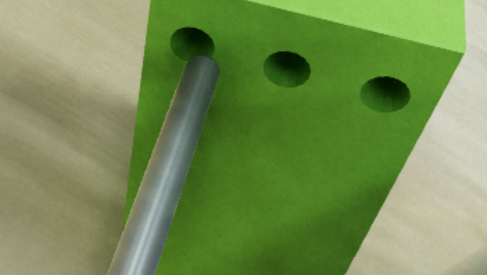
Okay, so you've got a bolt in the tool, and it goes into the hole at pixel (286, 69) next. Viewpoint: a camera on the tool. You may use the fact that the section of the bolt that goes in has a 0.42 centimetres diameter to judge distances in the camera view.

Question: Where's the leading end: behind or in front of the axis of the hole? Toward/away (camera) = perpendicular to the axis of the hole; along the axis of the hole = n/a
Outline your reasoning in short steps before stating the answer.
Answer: Leading end at (204, 63), hole at (286, 69)
Gap along the axis ≈ 1.1 mm
Pushed straight in, it lands at (206, 57)
Its miss has a component of 9.6 px away from the viewer
Scale that way ≈ 6.35 px/mm
Offset = 9.6 / 6.35 = 1.5 mm
So: Behind
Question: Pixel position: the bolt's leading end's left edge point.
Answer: (187, 58)
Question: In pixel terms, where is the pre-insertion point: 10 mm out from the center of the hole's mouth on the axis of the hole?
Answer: (273, 128)
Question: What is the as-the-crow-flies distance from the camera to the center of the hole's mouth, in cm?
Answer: 8.9 cm
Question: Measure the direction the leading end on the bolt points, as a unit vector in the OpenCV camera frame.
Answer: [0.30, -0.71, 0.64]
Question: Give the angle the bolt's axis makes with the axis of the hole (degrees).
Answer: 4°
